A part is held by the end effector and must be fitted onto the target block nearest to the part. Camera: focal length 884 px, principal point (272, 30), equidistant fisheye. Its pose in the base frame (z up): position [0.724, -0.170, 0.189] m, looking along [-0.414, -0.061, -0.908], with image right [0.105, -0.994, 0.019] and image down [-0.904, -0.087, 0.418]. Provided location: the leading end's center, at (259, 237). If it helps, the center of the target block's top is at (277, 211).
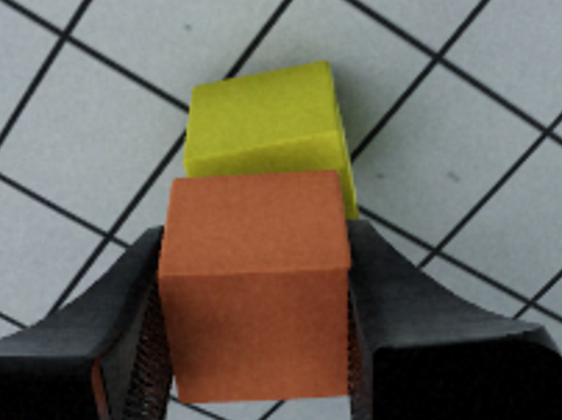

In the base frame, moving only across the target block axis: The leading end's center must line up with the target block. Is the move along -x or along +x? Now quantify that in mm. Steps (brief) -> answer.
Move right ≈ 3.9 mm, along [0.12, -0.99, 0.00]
Move farther from the camera ≈ -3.5 mm, along [-0.99, -0.12, 0.00]
x: 3.9 × 0.12 + -3.5 × -0.99 = 3.9 mm
=> +x, 3.9 mm

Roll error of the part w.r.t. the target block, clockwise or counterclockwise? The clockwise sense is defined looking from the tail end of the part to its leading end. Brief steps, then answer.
Across its leading end, its midline runs from (180, 240) to (339, 232)
Matched to the target block, that would run from (182, 250) to (338, 222)
So it's rolled about 9° clockwise
=> clockwise

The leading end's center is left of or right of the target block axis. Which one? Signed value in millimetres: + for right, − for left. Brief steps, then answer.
Leading end at (259, 237), target block at (277, 211)
Gap along the axis ≈ 4.5 mm
Pushed straight on, it lands at (259, 224)
Its miss has a component of 17.8 px left
Scale that way ≈ 4.59 px/mm
Offset = 17.8 / 4.59 = 3.9 mm
=> -3.9

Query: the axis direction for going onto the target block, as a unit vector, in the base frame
[0.00, 0.00, -1.00]

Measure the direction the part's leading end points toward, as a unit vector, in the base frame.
[-0.03, -0.01, -1.00]

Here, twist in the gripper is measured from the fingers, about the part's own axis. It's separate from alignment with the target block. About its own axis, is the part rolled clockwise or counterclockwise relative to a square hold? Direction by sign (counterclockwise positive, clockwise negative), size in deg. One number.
0

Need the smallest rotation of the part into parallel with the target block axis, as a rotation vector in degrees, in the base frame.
[0, -2, 0]

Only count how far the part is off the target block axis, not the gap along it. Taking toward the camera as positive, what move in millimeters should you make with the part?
3.5 mm
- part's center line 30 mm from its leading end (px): (260, 330)
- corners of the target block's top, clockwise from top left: (180, 161), (340, 130), (366, 256), (220, 282)
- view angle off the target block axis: 36 deg
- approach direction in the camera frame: [-0.02, -0.42, 0.91]
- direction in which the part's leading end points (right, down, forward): [-0.01, -0.39, 0.92]
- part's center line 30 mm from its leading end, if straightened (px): (261, 334)
